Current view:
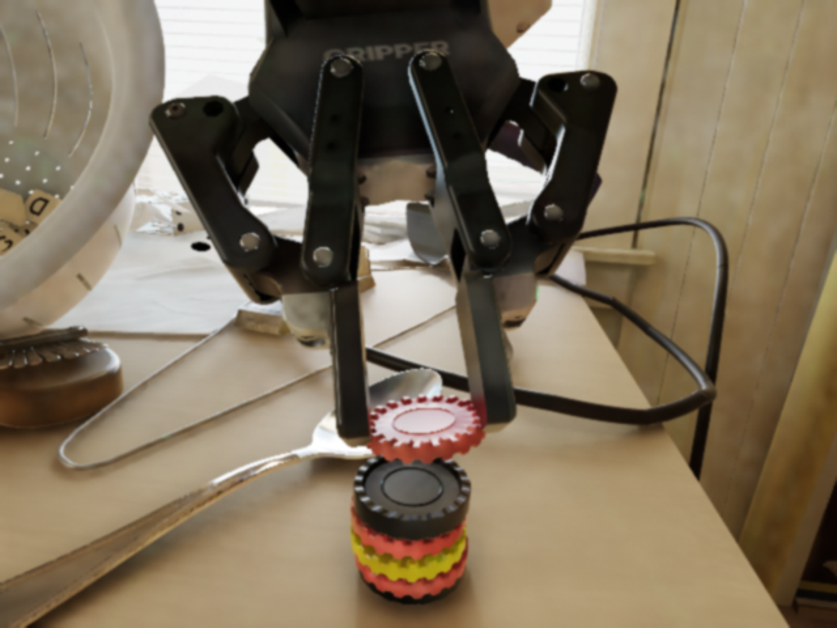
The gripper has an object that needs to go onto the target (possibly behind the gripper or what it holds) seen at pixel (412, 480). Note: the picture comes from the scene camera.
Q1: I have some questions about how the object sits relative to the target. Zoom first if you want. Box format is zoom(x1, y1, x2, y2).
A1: zoom(290, 330, 530, 570)
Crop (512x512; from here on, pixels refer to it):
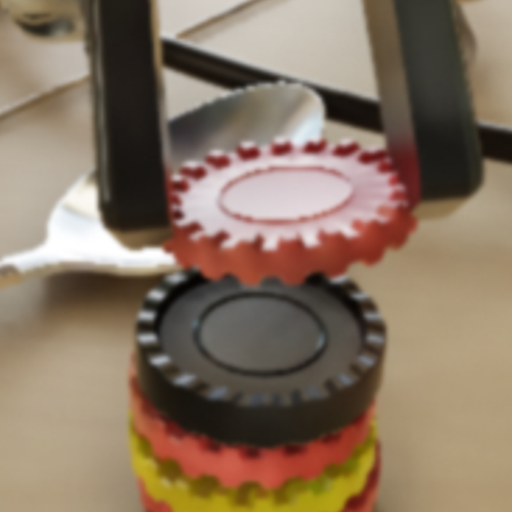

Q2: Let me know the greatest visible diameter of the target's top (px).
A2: 252

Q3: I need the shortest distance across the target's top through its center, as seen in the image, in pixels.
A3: 156

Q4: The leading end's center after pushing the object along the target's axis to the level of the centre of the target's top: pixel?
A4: (282, 321)

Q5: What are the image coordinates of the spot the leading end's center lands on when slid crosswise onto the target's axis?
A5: (266, 222)

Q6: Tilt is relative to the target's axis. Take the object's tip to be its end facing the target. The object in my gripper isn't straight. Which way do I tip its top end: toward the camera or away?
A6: Toward the camera.

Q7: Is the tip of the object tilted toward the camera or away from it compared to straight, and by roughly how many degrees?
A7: Toward the camera, 6°

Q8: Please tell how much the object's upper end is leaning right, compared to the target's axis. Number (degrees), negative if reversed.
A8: -8

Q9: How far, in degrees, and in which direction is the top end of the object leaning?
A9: 8° to the left

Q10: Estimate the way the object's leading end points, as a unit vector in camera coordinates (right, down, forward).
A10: [0.08, 0.98, 0.20]

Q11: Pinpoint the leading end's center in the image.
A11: (288, 223)

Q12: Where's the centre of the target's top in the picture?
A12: (261, 320)

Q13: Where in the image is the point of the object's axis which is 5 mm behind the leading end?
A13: (285, 185)

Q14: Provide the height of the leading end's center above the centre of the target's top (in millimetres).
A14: 14.3
